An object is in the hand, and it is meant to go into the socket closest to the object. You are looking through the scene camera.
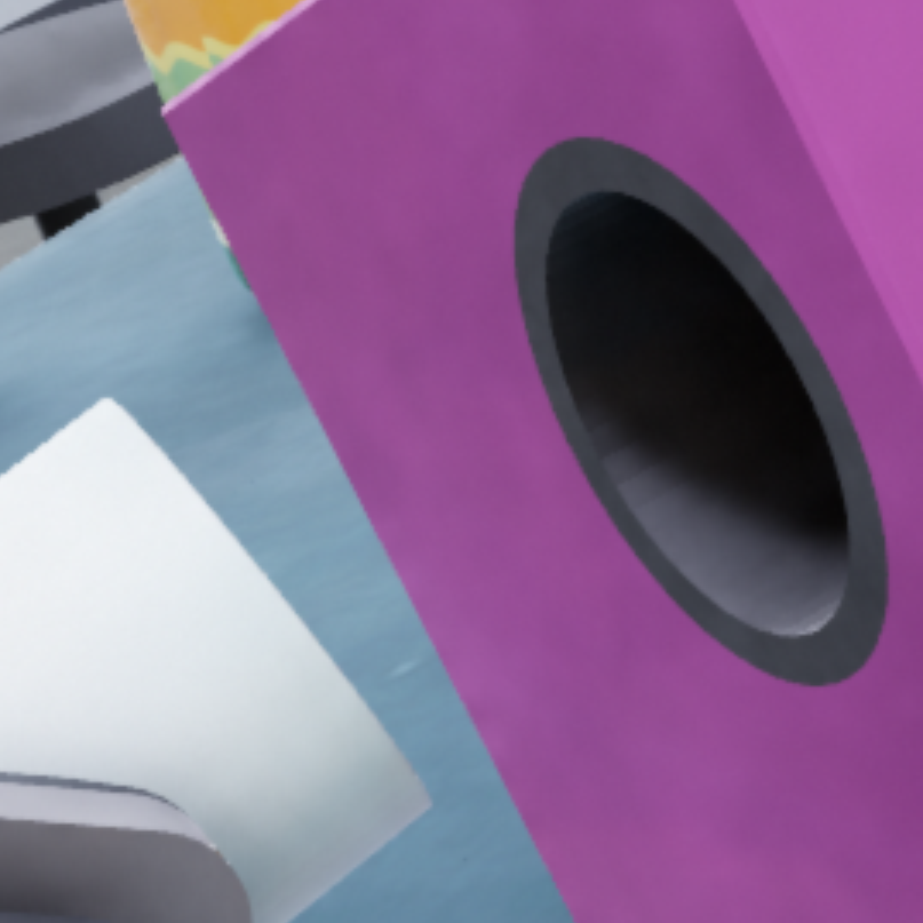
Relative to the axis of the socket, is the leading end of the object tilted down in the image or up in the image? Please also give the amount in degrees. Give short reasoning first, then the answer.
Leading end at [270, 601]
10 mm back along its center line: [102, 733]
If it were straight, that would be at [88, 700]
The difference has a component of 35.9 px down in the image
At about 21.24 px/mm, that's 35.9 / 21.24 = 1.7 mm
Its rear end leans asin(1.7 / 10) = 10° that way, so its leading end points up in the image
Answer: up, 10 deg

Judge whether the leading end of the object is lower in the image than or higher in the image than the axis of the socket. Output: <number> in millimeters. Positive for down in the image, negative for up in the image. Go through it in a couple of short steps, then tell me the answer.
Leading end at [270, 601], socket at [691, 417]
Gap along the axis ≈ 25.4 mm
Pushed straight in, it lands at [688, 375]
Its miss has a component of 38.2 px up in the image
Scale that way ≈ 19.19 px/mm
Offset = 38.2 / 19.19 = 2.0 mm
Answer: -2.0

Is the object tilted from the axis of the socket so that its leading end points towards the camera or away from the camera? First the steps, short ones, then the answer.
If it were straight, the object would be seen about 72° from end-on
It's seen about 87° from end-on
Its rear end leans 87 - 72 = 15° away from the camera, so its leading end points towards the camera
Answer: towards

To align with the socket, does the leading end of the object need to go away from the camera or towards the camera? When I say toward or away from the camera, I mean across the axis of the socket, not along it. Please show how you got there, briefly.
Leading end at [270, 601], socket at [691, 417]
Gap along the axis ≈ 25.4 mm
Pushed straight in, it lands at [688, 375]
Its miss has a component of 16.8 px towards the camera
Scale that way ≈ 8.38 px/mm
Offset = 16.8 / 8.38 = 2.0 mm
Answer: away
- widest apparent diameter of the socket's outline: 494 px
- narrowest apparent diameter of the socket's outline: 215 px
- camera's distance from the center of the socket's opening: 17.2 cm
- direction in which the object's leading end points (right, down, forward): [0.76, -0.61, 0.22]
